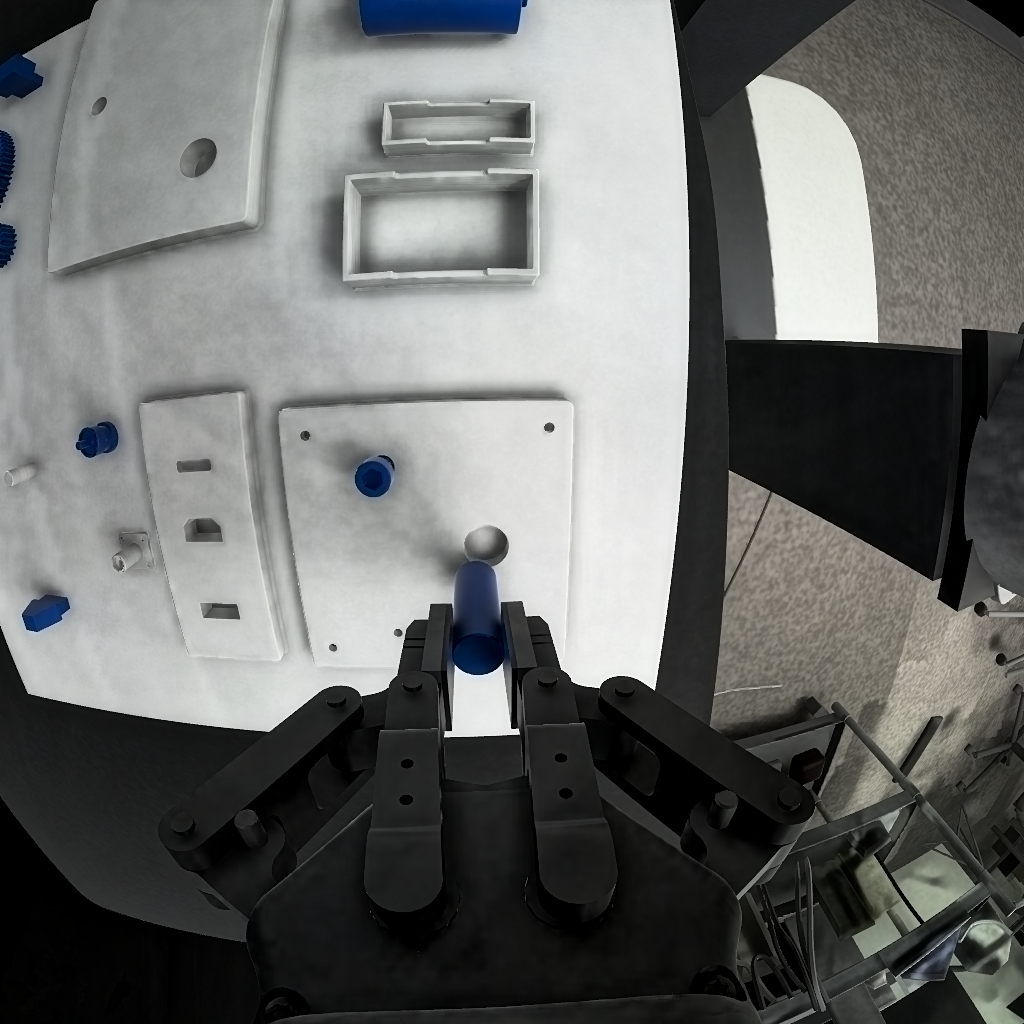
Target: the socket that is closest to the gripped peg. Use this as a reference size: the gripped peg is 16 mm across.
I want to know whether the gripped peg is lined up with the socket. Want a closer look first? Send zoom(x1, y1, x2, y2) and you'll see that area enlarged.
zoom(370, 460, 600, 690)
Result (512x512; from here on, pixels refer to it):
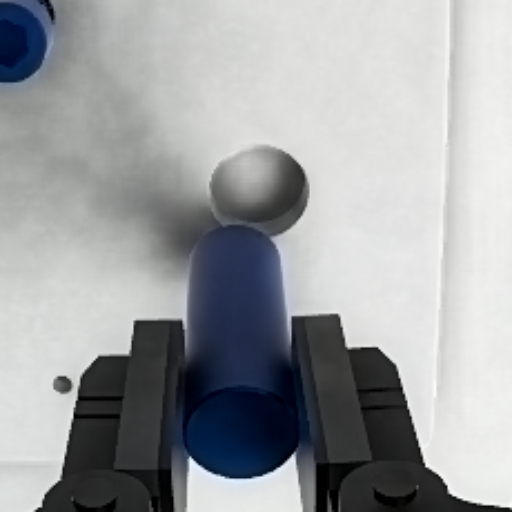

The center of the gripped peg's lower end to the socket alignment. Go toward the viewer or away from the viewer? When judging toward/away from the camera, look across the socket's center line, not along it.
Toward

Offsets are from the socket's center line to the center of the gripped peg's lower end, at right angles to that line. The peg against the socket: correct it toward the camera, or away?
toward the camera

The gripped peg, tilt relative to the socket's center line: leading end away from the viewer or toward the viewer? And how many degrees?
4° toward

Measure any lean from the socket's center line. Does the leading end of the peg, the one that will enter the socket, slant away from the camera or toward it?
toward
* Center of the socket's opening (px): (258, 192)
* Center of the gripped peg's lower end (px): (234, 265)
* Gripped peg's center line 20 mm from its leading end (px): (237, 325)
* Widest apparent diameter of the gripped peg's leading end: 93 px
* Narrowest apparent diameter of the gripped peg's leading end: 81 px
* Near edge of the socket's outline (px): (255, 145)
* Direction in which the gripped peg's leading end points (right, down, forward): [-0.08, -0.36, 0.93]
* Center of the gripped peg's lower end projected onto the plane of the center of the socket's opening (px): (234, 255)
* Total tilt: 4°
